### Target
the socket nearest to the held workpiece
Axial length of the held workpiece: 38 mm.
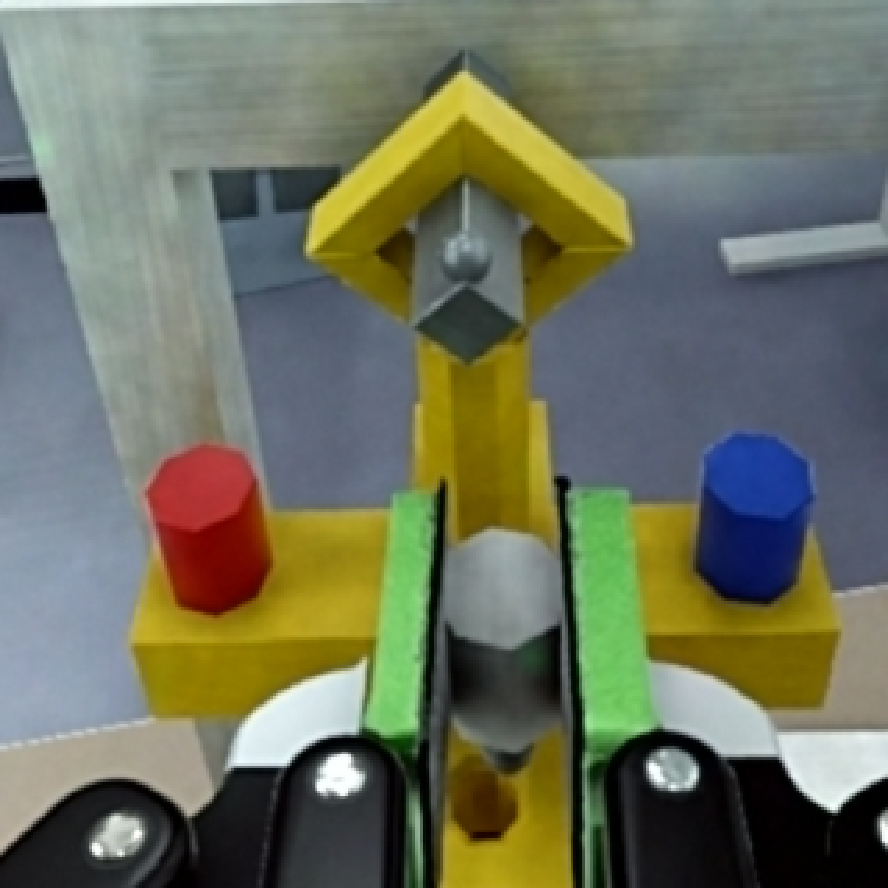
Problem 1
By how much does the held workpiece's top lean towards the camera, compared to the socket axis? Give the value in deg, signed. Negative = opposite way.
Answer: -1
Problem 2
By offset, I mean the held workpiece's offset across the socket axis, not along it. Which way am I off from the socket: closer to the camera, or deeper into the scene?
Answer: Deeper into the scene.
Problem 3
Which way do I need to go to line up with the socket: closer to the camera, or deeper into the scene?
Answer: Closer to the camera.
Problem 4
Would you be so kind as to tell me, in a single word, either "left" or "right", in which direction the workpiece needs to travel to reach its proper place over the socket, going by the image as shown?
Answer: left
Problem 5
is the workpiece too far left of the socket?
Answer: no
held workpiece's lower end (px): (508,764)
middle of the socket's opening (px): (484,798)
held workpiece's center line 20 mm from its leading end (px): (504,675)
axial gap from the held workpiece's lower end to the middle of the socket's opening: 3 mm
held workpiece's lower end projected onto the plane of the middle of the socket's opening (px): (508,777)
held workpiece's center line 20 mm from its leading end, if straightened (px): (506,678)
